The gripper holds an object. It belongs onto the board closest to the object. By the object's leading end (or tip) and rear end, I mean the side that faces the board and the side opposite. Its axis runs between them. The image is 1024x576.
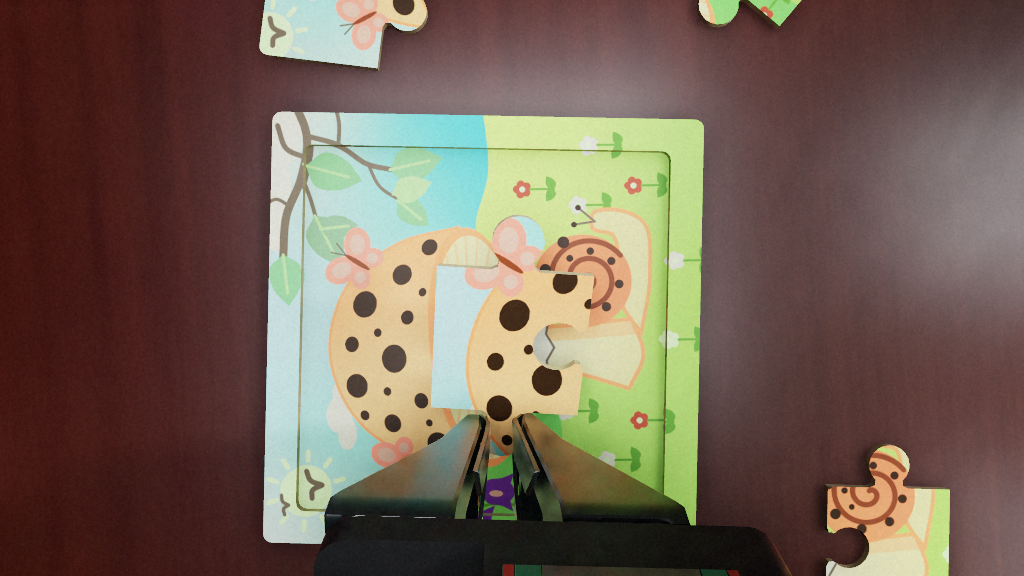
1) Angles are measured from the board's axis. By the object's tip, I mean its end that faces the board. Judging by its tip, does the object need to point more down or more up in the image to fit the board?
down
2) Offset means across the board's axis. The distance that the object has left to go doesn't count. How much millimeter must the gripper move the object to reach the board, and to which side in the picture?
9 mm to the left
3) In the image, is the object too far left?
No
